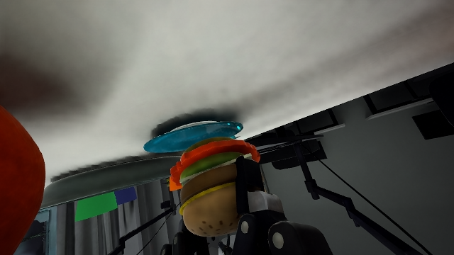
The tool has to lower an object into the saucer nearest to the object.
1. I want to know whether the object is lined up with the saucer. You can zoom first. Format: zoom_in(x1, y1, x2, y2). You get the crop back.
zoom_in(100, 65, 290, 255)
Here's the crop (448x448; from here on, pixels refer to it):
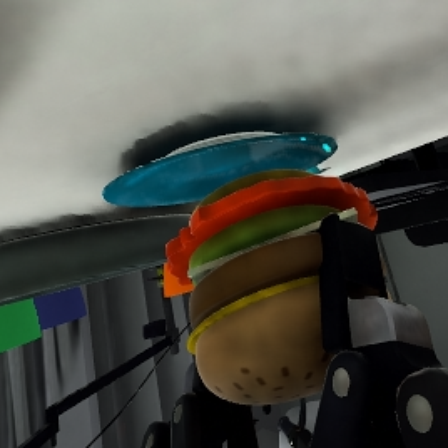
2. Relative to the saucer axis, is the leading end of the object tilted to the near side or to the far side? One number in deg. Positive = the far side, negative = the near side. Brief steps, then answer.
If it were straight, the object would be seen about 85° from end-on
It's seen about 60° from end-on
Its tail end leans 85 - 60 = 25° to the near side, so its leading end points to the far side
Answer: 25
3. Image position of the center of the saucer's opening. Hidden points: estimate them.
x=230, y=176
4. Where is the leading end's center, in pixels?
x=264, y=210
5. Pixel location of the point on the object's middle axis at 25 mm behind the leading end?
x=277, y=267
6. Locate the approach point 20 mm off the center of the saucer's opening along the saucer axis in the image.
x=239, y=221
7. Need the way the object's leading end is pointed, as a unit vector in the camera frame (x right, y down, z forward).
[-0.25, -0.74, 0.62]
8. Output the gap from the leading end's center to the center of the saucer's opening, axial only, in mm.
18.5
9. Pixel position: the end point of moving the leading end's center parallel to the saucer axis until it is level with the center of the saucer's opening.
x=254, y=168
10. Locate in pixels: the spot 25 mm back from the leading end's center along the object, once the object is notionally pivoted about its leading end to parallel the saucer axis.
x=278, y=270
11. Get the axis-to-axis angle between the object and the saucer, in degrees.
25
